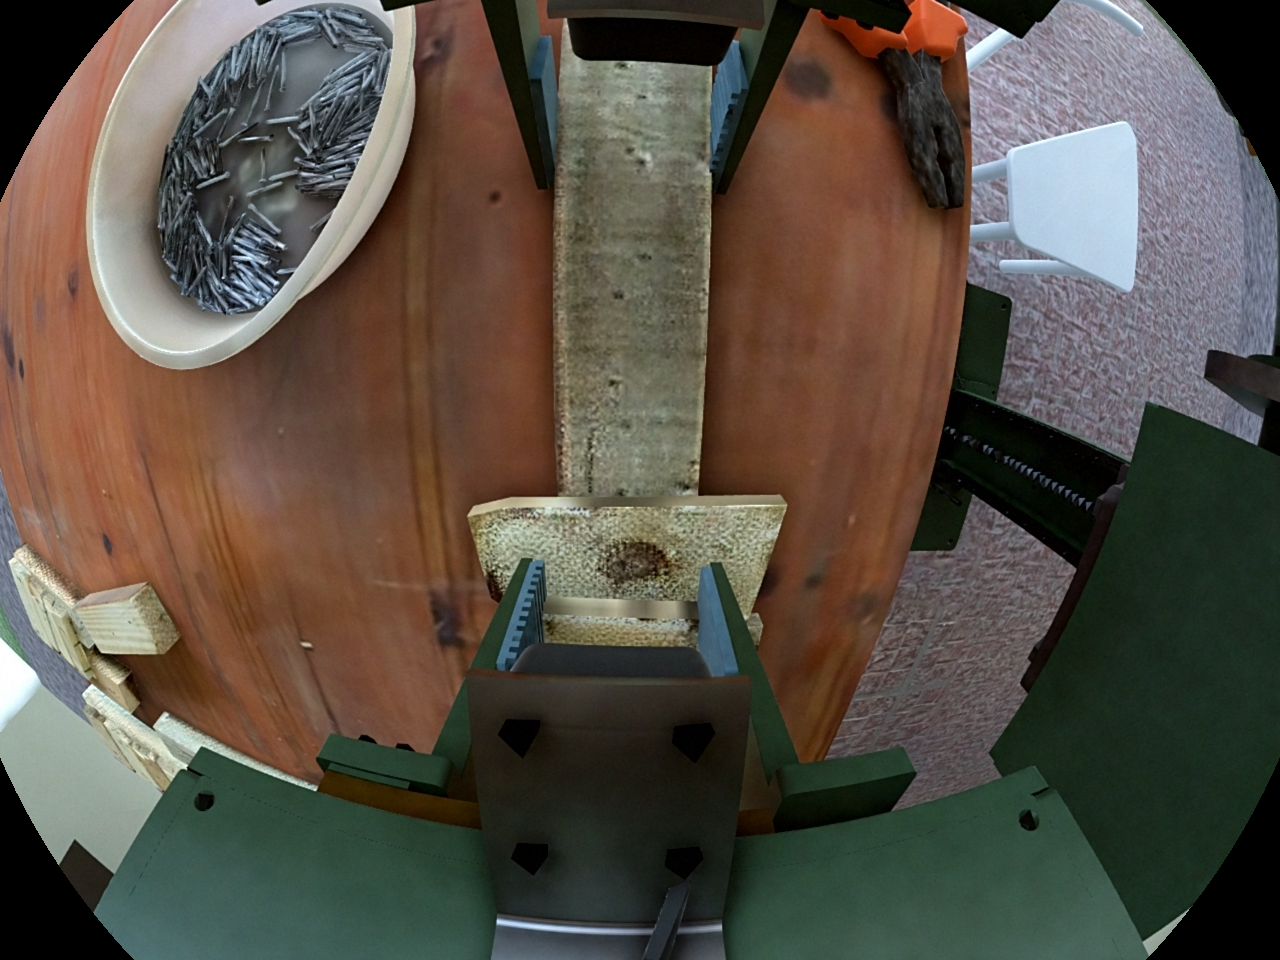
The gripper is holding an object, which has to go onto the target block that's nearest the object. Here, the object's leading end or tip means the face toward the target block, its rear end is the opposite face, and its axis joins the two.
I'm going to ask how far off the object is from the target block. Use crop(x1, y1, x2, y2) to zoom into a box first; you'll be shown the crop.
crop(310, 310, 820, 820)
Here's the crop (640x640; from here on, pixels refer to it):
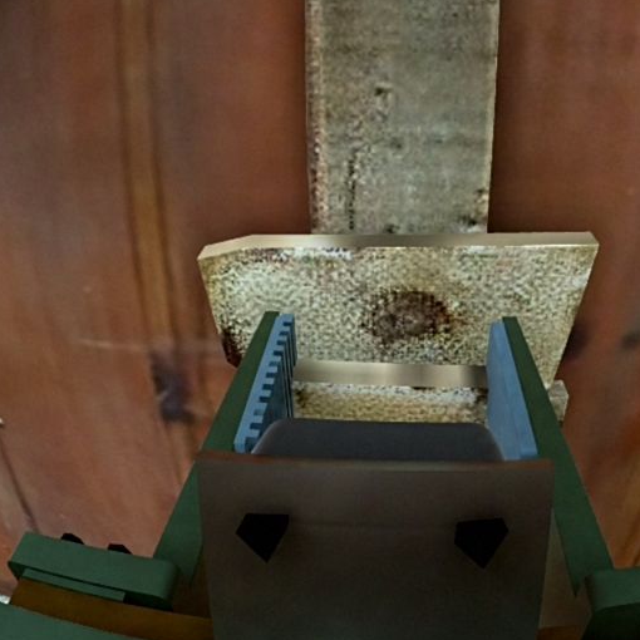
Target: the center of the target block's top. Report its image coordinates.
(398, 329)
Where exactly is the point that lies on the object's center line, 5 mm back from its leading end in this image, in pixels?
(388, 399)
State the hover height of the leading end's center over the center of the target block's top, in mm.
15 mm
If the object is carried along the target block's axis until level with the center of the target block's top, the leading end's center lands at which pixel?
(388, 353)
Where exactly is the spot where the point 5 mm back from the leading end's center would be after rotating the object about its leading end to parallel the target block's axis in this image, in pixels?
(389, 398)
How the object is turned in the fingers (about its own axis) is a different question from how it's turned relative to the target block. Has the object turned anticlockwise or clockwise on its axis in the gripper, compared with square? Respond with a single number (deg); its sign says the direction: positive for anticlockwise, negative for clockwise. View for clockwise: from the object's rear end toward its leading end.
-1
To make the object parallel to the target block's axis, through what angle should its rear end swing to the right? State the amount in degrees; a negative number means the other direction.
+1
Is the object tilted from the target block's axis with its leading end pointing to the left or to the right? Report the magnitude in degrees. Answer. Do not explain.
right, 1 degree
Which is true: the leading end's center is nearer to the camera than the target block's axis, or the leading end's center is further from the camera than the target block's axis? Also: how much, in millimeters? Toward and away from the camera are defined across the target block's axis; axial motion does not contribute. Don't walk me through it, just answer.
further, 8 mm
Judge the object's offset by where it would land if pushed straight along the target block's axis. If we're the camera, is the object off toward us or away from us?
away from us
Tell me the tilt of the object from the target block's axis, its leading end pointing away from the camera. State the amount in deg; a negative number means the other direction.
-5
